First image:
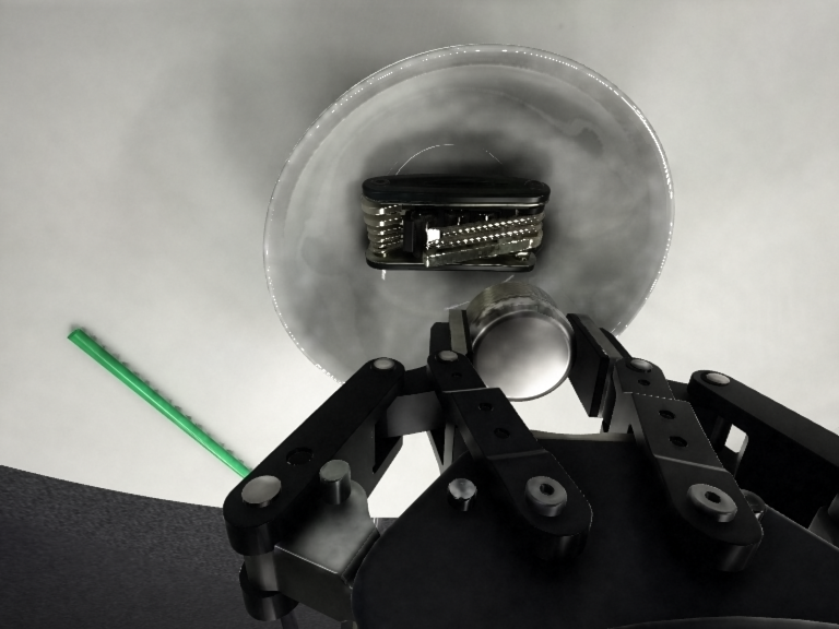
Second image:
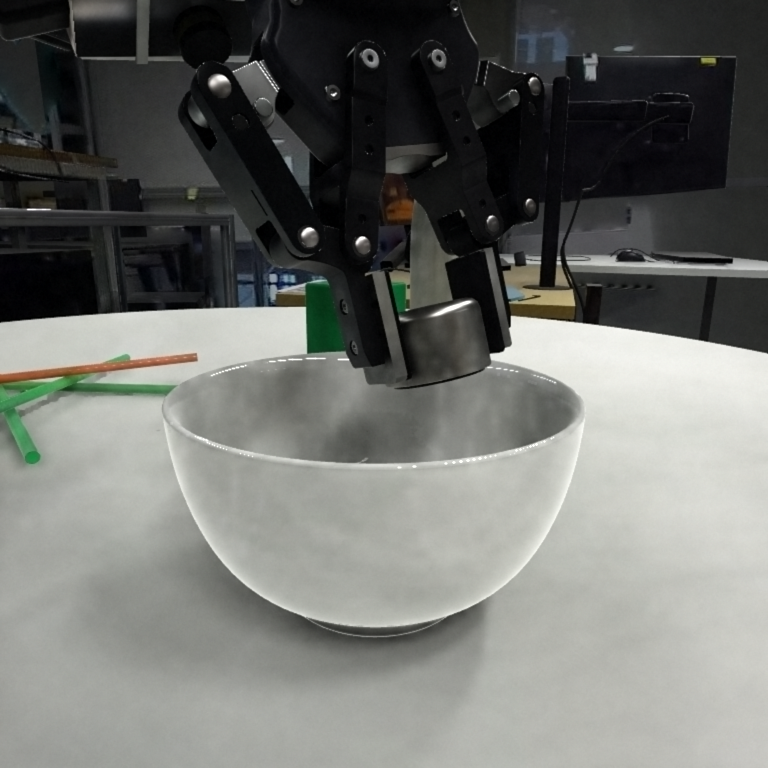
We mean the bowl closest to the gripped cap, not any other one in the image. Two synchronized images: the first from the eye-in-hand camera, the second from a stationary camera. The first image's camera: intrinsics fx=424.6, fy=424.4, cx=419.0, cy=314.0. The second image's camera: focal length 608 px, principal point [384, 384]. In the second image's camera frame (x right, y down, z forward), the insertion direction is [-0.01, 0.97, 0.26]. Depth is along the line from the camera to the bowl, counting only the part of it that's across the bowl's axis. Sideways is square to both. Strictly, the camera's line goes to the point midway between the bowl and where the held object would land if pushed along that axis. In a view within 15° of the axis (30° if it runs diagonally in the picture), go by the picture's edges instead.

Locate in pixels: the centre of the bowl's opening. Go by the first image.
[470, 278]
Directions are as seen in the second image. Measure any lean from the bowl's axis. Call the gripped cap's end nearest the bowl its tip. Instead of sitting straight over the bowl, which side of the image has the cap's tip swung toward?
Right
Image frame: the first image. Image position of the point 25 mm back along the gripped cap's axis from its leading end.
[521, 356]
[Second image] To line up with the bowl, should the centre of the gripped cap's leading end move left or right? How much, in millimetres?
left, 24 mm
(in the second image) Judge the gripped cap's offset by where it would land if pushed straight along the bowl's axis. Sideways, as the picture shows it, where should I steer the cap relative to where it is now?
Further left
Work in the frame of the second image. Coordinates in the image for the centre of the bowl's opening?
[374, 391]
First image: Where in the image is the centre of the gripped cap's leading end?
[509, 326]
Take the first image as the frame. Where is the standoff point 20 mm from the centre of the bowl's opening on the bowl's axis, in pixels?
[481, 309]
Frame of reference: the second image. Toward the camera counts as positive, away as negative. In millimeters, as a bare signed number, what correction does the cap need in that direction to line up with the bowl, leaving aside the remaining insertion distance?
-7
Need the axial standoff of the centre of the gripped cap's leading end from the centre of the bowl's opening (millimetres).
7 mm
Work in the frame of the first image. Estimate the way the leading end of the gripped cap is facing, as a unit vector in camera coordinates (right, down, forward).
[0.03, -0.39, 0.92]
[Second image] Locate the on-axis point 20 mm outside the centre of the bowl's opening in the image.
[374, 339]
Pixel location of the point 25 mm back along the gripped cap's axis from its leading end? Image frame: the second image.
[424, 310]
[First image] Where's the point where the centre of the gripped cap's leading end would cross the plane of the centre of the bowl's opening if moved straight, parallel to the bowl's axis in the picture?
[505, 315]
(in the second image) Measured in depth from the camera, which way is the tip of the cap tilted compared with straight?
Toward the camera
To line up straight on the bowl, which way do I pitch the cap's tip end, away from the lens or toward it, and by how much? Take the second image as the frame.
Away from the lens, 8.4°
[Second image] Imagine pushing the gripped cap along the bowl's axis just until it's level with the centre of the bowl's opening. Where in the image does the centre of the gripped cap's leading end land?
[438, 397]
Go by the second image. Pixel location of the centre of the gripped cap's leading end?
[439, 378]
